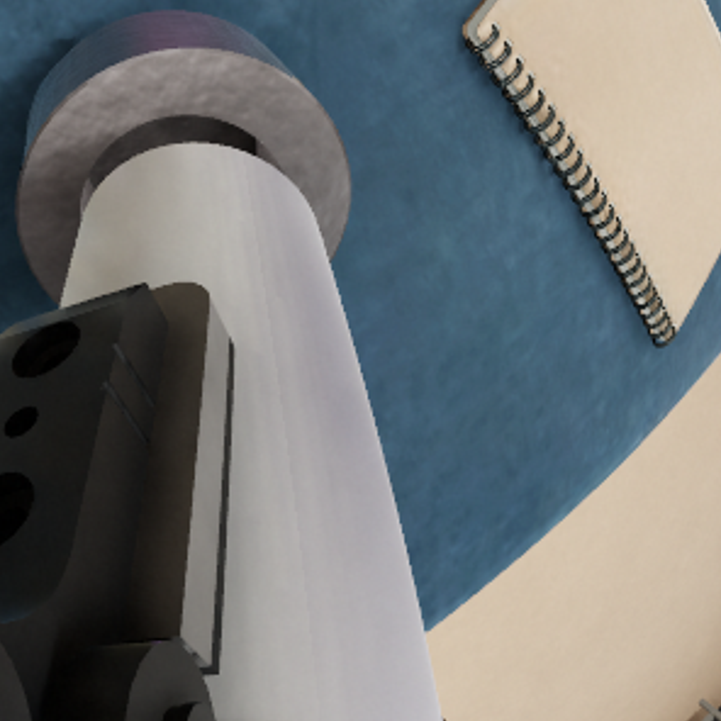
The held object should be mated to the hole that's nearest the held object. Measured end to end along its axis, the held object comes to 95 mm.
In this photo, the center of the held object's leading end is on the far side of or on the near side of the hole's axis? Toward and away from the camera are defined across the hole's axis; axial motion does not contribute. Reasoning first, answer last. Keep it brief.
Leading end at (201, 255), hole at (188, 215)
Gap along the axis ≈ 29.7 mm
Pushed straight in, it lands at (182, 188)
Its miss has a component of 27.4 px to the near side
Scale that way ≈ 3.84 px/mm
Offset = 27.4 / 3.84 = 7.1 mm
Answer: near side
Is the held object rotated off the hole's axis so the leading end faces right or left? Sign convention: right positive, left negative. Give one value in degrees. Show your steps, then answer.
Leading end at (201, 255)
50 mm back along its center line: (206, 457)
If it were straight, that would be at (254, 450)
The difference has a component of 47.8 px left
At about 7.46 px/mm, that's 47.8 / 7.46 = 6.4 mm
Its tail end leans asin(6.4 / 50) = 7° that way, so its leading end points right
Answer: 7
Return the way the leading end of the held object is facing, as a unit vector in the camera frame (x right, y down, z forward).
[-0.01, -0.66, 0.75]
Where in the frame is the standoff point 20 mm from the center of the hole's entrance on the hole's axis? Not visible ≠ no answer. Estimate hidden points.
(200, 260)
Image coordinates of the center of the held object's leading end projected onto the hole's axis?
(207, 286)
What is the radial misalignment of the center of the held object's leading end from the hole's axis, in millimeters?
7.1
